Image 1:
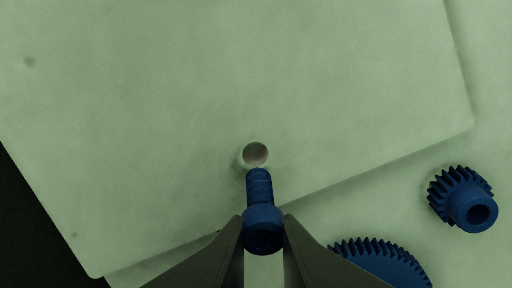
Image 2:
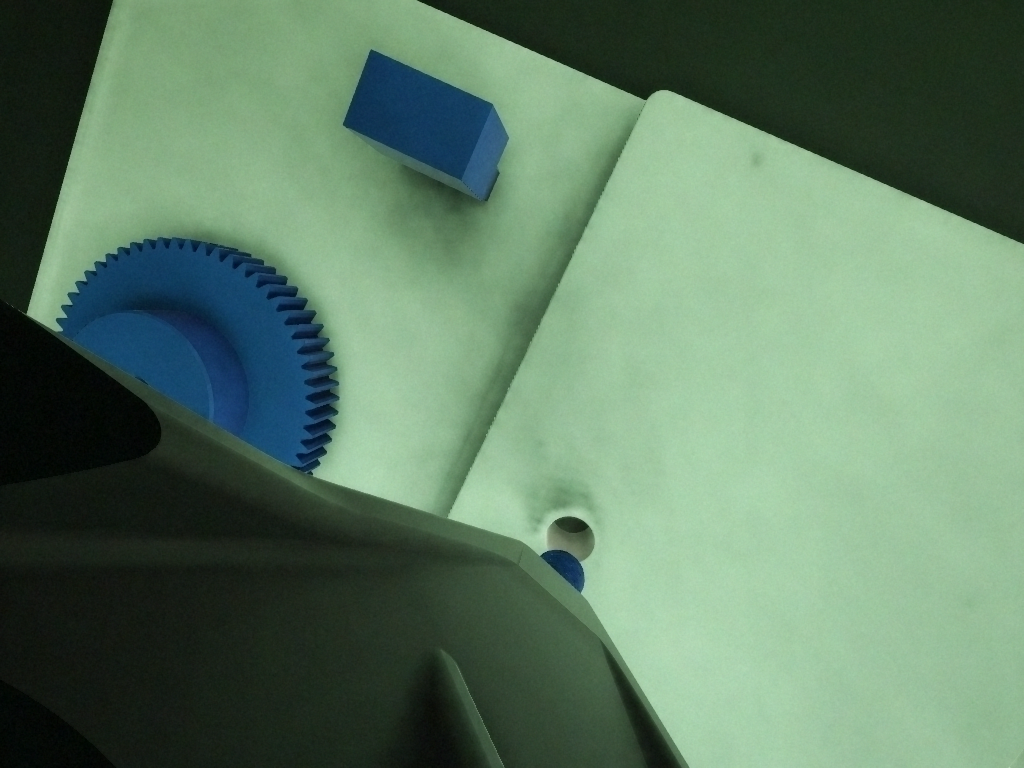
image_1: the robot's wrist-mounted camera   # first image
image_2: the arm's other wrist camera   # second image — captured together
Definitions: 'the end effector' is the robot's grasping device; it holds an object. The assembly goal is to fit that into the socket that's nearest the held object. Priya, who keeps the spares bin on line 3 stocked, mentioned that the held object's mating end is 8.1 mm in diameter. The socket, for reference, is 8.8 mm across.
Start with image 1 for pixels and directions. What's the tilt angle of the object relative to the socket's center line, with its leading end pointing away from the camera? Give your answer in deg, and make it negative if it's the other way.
-11
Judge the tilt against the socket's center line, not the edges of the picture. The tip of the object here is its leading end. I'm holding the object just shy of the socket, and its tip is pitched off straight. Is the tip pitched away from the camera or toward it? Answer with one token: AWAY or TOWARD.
TOWARD
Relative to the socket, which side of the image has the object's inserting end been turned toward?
Right
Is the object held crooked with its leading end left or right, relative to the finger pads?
Left
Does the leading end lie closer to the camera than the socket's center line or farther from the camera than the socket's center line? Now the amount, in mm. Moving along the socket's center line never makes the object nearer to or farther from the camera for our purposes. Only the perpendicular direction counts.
Farther, 2 mm
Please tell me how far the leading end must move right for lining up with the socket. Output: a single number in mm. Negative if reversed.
0
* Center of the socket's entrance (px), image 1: (255, 154)
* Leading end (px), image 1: (258, 177)
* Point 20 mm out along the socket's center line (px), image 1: (259, 178)
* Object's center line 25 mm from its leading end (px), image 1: (263, 231)
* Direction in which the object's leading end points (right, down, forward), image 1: [-0.05, -0.54, 0.84]
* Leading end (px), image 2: (558, 575)
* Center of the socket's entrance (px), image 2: (569, 540)
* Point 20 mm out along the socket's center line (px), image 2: (563, 598)
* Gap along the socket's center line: 16 mm
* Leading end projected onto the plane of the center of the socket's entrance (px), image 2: (564, 533)
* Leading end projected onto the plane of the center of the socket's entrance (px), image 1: (255, 158)
